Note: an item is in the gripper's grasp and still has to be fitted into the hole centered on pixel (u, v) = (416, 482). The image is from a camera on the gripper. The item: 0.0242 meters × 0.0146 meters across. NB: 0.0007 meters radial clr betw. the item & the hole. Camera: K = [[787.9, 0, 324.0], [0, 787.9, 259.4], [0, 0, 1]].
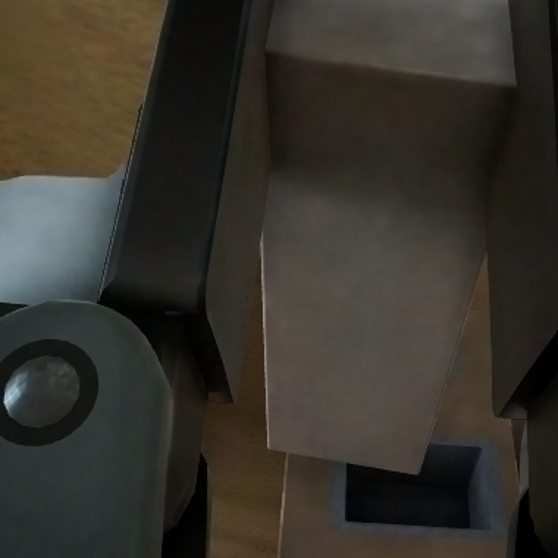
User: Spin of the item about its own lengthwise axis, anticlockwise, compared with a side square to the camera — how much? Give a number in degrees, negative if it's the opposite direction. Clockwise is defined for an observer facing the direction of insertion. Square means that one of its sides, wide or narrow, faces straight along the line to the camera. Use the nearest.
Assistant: -2
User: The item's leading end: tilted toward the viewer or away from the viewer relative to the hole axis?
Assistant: away
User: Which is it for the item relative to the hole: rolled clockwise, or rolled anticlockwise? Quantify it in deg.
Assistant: 7 degrees clockwise
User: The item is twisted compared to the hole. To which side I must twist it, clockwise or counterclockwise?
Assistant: Counterclockwise
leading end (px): [349, 422]
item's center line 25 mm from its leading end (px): [360, 335]
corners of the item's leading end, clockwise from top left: [285, 372], [426, 395], [418, 476], [267, 450]
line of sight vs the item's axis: 29 degrees
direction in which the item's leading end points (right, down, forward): [-0.04, 0.64, 0.77]
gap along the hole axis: 19.5 mm
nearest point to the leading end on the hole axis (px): [432, 428]
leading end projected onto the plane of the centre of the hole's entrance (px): [342, 477]
